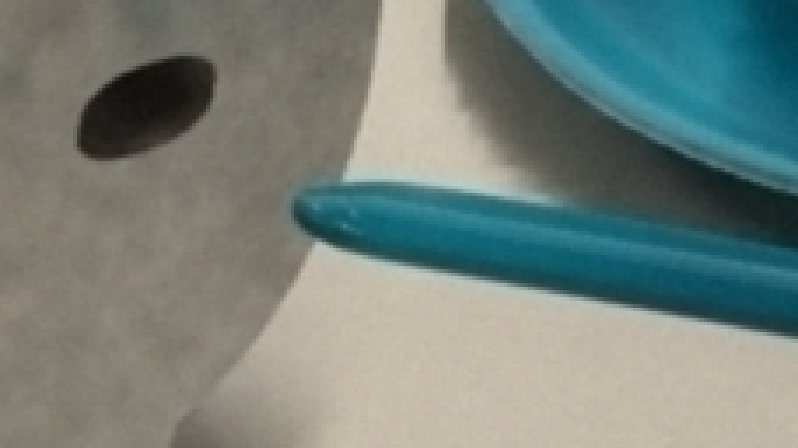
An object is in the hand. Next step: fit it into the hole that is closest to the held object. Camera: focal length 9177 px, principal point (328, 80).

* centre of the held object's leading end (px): (301, 203)
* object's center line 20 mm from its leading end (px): (579, 255)
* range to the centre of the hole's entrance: 60.8 cm
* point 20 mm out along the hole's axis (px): (385, 196)
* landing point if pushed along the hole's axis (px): (157, 149)
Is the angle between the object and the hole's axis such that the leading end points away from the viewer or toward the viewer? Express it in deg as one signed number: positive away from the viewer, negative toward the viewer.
-9
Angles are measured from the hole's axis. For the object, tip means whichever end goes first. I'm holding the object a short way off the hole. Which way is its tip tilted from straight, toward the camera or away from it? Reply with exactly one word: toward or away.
toward
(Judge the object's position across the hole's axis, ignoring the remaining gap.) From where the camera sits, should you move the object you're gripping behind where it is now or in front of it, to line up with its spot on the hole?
In front
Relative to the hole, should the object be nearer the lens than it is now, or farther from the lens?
Nearer
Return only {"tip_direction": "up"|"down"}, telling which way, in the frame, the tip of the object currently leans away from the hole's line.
{"tip_direction": "down"}
